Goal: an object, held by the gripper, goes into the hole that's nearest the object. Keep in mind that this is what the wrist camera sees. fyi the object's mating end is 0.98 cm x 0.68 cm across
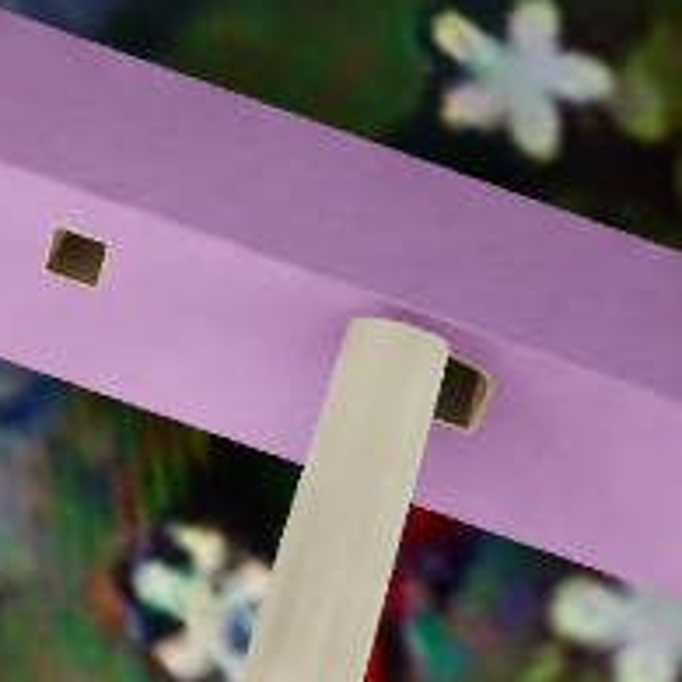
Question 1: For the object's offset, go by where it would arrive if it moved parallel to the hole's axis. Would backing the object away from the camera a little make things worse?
No

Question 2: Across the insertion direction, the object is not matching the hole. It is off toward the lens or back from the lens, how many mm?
Toward the lens, 5 mm.

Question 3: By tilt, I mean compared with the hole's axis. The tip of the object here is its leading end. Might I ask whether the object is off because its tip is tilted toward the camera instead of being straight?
Yes

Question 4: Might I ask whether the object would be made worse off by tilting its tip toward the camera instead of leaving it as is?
Yes

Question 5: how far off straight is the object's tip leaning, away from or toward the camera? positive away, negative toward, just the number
-12.1°

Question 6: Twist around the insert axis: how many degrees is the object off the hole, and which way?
6.0°, counterclockwise

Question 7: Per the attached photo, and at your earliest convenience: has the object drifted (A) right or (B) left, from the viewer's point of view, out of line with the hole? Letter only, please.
B

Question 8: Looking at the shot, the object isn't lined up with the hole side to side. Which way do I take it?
Right
